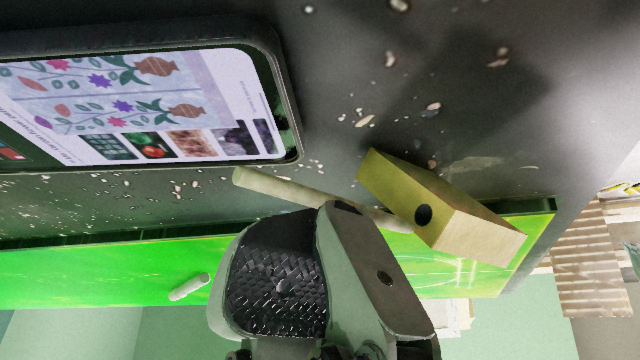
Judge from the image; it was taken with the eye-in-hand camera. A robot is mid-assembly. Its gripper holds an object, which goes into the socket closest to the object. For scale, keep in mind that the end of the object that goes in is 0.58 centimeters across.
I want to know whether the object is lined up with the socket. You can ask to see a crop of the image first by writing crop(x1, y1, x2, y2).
crop(360, 180, 460, 280)
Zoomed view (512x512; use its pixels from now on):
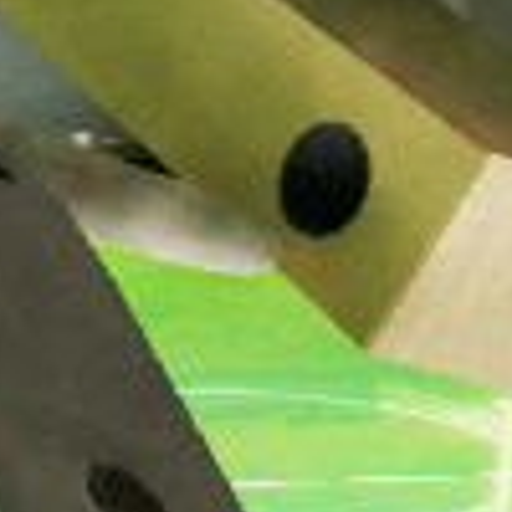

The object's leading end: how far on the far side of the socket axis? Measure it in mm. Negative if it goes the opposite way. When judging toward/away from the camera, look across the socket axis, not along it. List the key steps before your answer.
Leading end at [270, 250], socket at [323, 179]
Gap along the axis ≈ 1.6 mm
Pushed straight in, it lands at [284, 255]
Its miss has a component of 15.8 px further from the camera
Scale that way ≈ 10.26 px/mm
Offset = 15.8 / 10.26 = 1.5 mm
=> +1.5

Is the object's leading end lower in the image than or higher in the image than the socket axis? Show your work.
Leading end at [270, 250], socket at [323, 179]
Gap along the axis ≈ 1.6 mm
Pushed straight in, it lands at [284, 255]
Its miss has a component of 83.5 px toward the bottom of the picture
Scale that way ≈ 13.68 px/mm
Offset = 83.5 / 13.68 = 6.1 mm
=> Lower

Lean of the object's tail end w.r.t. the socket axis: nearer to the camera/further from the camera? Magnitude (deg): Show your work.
Leading end at [270, 250]
20 mm back along its center line: [66, 188]
If it were straight, that would be at [66, 191]
The difference has a component of 1.0 px further from the camera
At about 9.6 px/mm, that's 1.0 / 9.6 = 0.1 mm
Its tail end leans asin(0.1 / 20) = 0° that way
=> 0 deg
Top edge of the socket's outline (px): [339, 126]
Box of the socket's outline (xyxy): [281, 126, 367, 233]
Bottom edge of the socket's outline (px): [307, 233]
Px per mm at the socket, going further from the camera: 10.3
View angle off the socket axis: 43 deg
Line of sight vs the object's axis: 44 deg
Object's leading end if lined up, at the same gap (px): [309, 175]
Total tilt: 1 deg
